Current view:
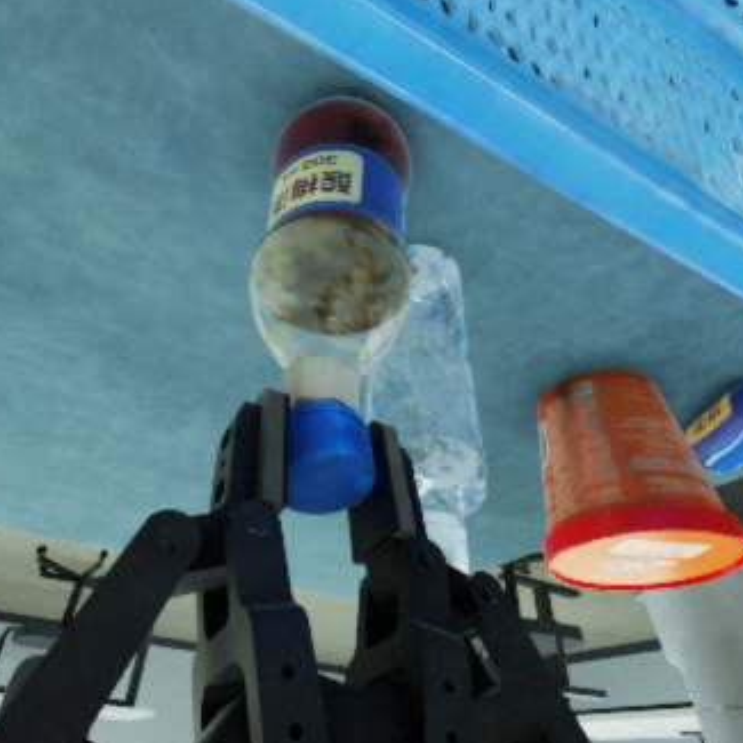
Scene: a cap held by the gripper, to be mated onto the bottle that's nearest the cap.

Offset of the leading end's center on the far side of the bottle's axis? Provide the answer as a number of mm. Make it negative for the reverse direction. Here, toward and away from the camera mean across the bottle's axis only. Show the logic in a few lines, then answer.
Leading end at (318, 437), bottle at (319, 418)
Gap along the axis ≈ 5.3 mm
Pushed straight on, it lands at (319, 422)
Its miss has a component of 3.6 px away from the camera
Scale that way ≈ 1.73 px/mm
Offset = 3.6 / 1.73 = 2.1 mm
=> 2.1

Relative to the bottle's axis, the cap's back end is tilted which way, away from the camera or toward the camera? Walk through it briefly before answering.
If it were straight, the cap would be seen about 60° from end-on
It's seen about 49° from end-on
Its back end leans 60 - 49 = 11° toward the camera, so its leading end points away from the camera
=> Toward

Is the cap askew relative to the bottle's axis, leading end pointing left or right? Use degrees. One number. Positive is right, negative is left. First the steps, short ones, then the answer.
Leading end at (318, 437)
10 mm back along its center line: (321, 463)
If it were straight, that would be at (315, 467)
The difference has a component of 5.4 px right
At about 3.46 px/mm, that's 5.4 / 3.46 = 1.6 mm
Its back end leans asin(1.6 / 10) = 9° that way, so its leading end points left
=> -9
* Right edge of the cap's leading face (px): (367, 435)
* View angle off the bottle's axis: 58°
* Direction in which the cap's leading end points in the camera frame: [-0.11, -0.64, 0.76]
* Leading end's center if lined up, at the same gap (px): (317, 433)
